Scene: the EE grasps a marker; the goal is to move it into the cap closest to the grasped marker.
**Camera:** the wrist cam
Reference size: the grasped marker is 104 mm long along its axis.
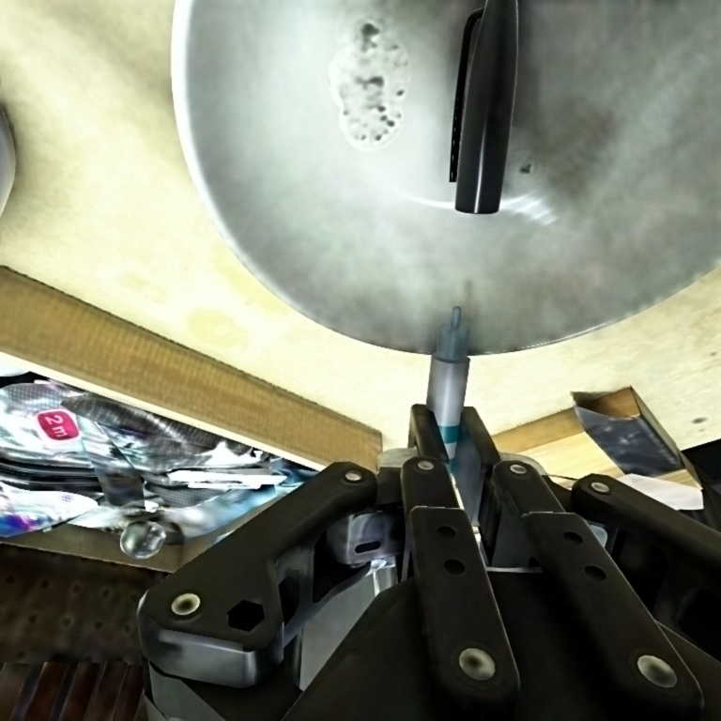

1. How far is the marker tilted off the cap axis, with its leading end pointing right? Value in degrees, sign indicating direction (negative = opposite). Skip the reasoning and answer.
1
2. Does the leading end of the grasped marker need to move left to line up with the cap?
No
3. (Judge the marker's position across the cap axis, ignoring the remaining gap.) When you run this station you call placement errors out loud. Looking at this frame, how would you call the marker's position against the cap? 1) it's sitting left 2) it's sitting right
1
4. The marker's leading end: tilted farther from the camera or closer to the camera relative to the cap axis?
Farther
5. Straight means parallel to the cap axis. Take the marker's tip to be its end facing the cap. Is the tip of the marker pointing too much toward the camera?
No
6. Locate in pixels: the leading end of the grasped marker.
(457, 306)
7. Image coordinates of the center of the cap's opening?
(476, 210)
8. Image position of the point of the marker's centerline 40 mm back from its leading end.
(442, 423)
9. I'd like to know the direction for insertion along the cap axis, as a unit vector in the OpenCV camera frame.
[0.01, -0.89, -0.45]
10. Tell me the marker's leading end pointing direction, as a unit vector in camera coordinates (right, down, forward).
[0.06, -0.95, -0.32]
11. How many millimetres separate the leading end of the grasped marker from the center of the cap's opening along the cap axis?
28.3 mm
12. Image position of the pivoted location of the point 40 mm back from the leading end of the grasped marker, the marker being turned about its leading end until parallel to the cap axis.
(445, 415)
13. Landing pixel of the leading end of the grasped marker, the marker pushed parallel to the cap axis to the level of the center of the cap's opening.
(467, 210)
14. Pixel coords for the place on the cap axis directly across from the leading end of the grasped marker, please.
(465, 304)
